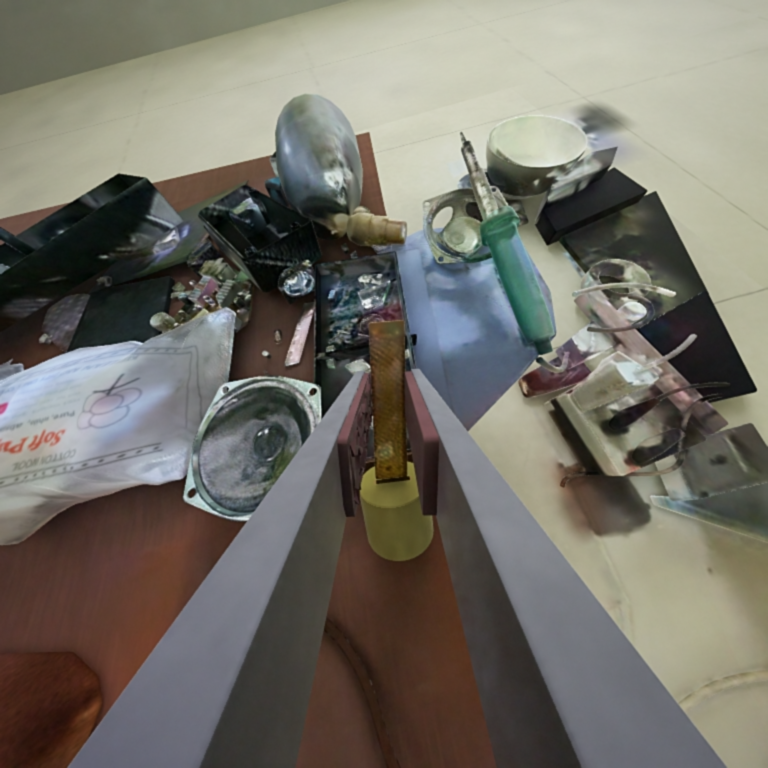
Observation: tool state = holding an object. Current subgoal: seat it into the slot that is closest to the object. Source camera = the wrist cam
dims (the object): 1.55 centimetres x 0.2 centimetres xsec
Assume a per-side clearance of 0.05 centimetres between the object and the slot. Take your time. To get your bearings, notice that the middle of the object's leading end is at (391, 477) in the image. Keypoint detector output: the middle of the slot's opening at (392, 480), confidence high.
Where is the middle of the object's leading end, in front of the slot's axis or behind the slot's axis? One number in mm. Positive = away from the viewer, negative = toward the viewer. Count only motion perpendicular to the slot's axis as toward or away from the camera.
0.2

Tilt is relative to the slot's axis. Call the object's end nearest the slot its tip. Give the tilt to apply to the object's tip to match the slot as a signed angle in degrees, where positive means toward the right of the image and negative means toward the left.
+5°

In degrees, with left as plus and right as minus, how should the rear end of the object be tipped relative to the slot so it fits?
+5°

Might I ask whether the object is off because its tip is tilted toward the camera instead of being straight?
No

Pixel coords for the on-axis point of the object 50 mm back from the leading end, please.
(387, 378)

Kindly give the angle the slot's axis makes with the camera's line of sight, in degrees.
54 degrees

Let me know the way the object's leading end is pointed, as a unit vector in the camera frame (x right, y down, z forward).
[0.04, 0.96, 0.29]

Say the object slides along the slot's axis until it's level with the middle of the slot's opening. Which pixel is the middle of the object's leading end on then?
(391, 479)

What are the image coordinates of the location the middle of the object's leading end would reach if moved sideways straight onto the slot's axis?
(392, 478)
